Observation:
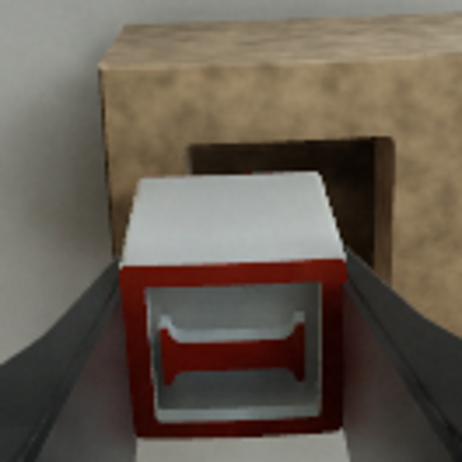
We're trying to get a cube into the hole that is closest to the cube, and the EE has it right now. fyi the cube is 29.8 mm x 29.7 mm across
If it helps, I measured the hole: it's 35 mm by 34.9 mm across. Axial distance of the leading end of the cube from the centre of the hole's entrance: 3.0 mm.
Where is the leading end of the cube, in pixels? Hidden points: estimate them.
(231, 255)
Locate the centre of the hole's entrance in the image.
(291, 236)
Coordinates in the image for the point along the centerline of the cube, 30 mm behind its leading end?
(236, 354)
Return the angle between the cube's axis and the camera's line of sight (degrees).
27.5 degrees
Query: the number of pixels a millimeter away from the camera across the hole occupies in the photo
5.2
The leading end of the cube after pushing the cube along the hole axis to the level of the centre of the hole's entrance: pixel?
(231, 247)
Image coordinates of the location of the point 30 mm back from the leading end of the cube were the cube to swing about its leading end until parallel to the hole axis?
(233, 349)
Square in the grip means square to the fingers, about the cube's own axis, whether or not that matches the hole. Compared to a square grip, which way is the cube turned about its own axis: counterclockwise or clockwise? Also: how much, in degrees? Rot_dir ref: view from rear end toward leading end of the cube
Clockwise, 1.0 degrees
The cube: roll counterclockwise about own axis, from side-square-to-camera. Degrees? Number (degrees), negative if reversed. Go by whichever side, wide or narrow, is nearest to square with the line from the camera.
-0.6
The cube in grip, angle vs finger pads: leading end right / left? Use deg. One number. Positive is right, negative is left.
0.0
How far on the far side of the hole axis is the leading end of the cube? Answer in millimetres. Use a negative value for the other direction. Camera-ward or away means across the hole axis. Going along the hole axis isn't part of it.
1.0
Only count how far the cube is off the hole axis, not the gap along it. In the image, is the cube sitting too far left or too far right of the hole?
Left
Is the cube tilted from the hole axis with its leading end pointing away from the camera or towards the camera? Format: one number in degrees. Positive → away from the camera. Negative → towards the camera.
-1.5
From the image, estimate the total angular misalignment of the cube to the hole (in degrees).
1.6 degrees
